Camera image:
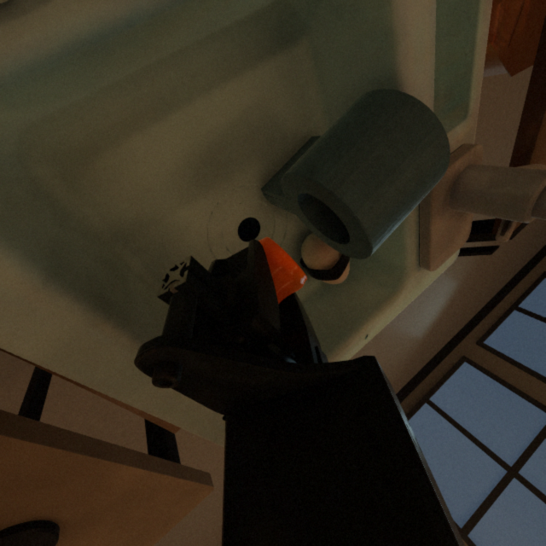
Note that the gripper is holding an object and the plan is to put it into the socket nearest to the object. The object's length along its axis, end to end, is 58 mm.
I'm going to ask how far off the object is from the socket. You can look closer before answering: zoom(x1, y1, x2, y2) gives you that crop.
zoom(220, 180, 370, 330)
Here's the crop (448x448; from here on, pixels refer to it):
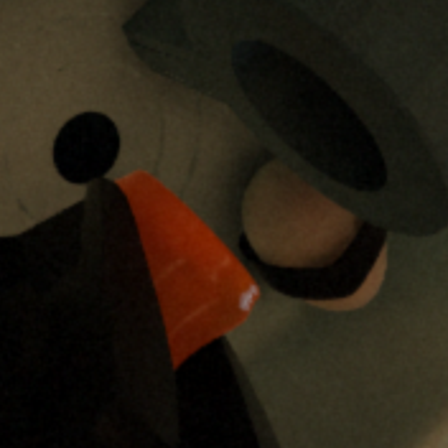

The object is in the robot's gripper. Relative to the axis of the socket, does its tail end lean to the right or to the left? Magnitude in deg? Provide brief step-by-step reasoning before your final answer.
Leading end at (203, 228)
10 mm back along its center line: (161, 269)
If it were straight, that would be at (162, 271)
The difference has a component of 2.3 px to the left
At about 5.9 px/mm, that's 2.3 / 5.9 = 0.4 mm
Its tail end leans asin(0.4 / 10) = 2° that way, so its leading end points to the right
Answer: 2° left

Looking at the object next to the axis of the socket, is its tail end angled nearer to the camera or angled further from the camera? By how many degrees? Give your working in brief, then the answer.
If it were straight, the object would be seen about 82° from end-on
It's seen about 85° from end-on
Its tail end leans 85 - 82 = 3° further from the camera, so its leading end points nearer to the camera
Answer: 3° further
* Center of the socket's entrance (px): (306, 119)
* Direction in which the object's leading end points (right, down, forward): [0.71, -0.70, 0.00]
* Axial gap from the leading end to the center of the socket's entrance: 25.2 mm
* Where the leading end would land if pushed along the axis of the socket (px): (303, 121)
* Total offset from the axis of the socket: 1.5 mm
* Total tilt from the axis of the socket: 3°
